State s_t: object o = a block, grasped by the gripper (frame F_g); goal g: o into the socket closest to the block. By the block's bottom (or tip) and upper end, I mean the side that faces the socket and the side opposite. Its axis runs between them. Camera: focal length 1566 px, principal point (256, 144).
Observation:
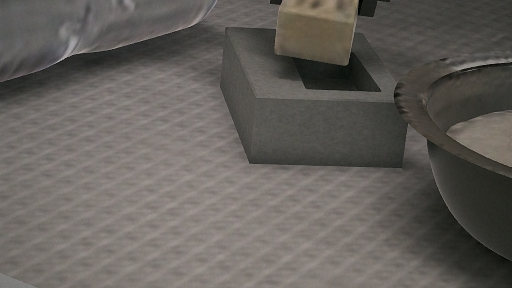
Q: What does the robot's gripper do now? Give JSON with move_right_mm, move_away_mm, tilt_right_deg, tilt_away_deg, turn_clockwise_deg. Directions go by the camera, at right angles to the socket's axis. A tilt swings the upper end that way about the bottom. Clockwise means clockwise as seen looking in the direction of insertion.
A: {"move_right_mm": 6.1, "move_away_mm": -4.1, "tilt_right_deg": -1, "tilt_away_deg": 13, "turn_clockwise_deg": -17}

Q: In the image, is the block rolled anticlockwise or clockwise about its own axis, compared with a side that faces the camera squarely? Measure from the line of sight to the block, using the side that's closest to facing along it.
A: clockwise
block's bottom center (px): (318, 30)
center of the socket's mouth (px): (331, 69)
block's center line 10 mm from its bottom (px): (322, 5)
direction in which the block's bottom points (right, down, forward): [-0.09, 0.82, 0.57]
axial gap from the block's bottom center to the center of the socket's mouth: 13 mm
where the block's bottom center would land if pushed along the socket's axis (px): (315, 64)
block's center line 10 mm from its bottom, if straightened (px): (321, 3)
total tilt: 13°
